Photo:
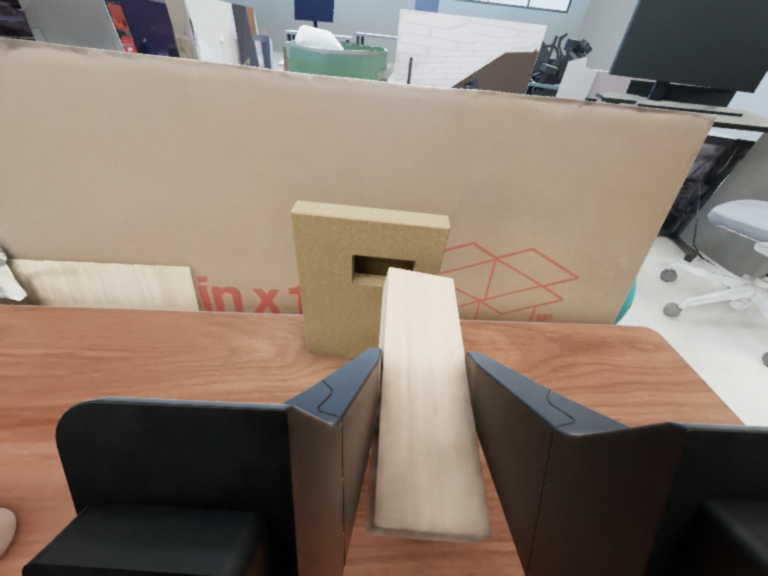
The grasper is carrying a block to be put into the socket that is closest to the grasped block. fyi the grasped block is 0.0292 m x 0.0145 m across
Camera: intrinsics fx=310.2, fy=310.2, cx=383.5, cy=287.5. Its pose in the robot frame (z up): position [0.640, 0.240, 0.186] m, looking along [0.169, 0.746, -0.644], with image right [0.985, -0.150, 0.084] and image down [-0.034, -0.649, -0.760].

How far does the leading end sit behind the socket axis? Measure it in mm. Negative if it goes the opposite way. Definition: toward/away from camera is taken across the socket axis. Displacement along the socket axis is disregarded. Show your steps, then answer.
Leading end at (417, 283), socket at (383, 272)
Gap along the axis ≈ 28.7 mm
Pushed straight in, it lands at (416, 248)
Its miss has a component of 25.3 px toward the viewer
Scale that way ≈ 1.52 px/mm
Offset = 25.3 / 1.52 = 16.6 mm
Final answer: -16.6
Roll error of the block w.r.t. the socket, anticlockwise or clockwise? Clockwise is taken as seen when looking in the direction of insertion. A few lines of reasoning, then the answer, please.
Across its leading end, its midline runs from (385, 277) to (448, 288)
Matched to the socket, that would run from (385, 280) to (449, 286)
So it's rolled about 7° clockwise
Final answer: Clockwise
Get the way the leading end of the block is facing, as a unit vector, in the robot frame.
[0.19, 0.98, 0.10]
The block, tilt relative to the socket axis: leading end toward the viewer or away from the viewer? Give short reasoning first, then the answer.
If it were straight, the block would be seen about 39° from end-on
It's seen about 45° from end-on
Its tail end leans 45 - 39 = 6° away from the viewer, so its leading end points toward the viewer
Final answer: Toward
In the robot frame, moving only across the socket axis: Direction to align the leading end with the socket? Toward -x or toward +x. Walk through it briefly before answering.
Move to the right ≈ -17.3 mm, along [0.97, -0.21, 0.08]
Move away from the viewer ≈ 16.6 mm, along [0.08, -0.02, -1.00]
x: -17.3 × 0.97 + 16.6 × 0.08 = -15.5 mm
Final answer: -x
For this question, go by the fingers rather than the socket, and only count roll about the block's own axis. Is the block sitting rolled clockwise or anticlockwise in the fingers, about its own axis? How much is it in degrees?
Clockwise, 12°
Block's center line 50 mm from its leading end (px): (420, 387)
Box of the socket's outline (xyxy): [351, 254, 416, 289]
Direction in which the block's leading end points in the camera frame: [0.05, -0.71, 0.70]
